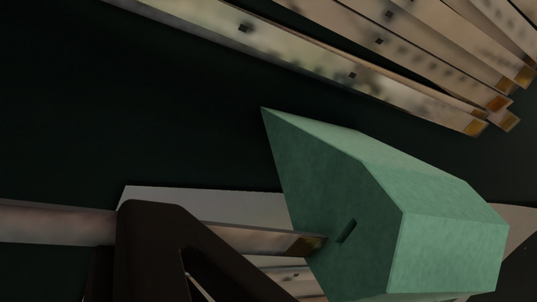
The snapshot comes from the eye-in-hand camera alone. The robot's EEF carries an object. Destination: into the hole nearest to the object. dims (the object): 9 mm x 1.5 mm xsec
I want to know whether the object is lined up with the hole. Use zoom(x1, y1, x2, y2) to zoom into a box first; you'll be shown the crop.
zoom(220, 152, 370, 302)
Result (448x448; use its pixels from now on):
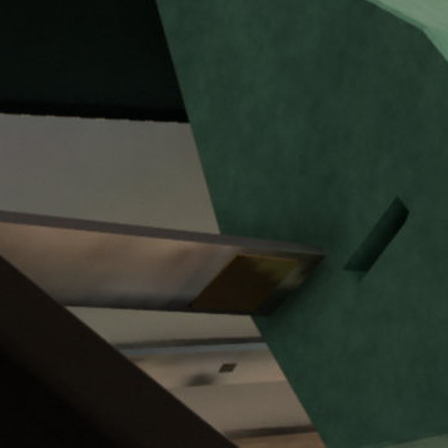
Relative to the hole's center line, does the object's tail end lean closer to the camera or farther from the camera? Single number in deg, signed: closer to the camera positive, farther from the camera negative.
10
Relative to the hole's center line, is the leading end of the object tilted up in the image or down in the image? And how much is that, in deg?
1 degree down
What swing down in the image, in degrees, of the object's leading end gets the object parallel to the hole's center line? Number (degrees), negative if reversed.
-1
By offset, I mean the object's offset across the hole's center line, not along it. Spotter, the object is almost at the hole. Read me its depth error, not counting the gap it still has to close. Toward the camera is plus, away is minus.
-9.0 mm
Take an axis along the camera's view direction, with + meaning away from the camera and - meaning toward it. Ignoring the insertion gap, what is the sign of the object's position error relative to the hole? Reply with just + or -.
+
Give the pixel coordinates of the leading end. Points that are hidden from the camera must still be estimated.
[294, 281]
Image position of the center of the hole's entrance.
[375, 242]
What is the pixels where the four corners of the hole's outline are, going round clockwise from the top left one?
[397, 195], [411, 214], [354, 289], [341, 270]
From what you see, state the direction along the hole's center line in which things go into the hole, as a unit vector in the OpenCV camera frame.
[0.79, 0.15, 0.59]
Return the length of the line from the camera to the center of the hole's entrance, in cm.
14.8 cm
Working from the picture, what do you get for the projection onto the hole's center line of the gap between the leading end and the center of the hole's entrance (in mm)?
1.8
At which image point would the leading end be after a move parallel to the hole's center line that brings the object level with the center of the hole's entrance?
[307, 282]
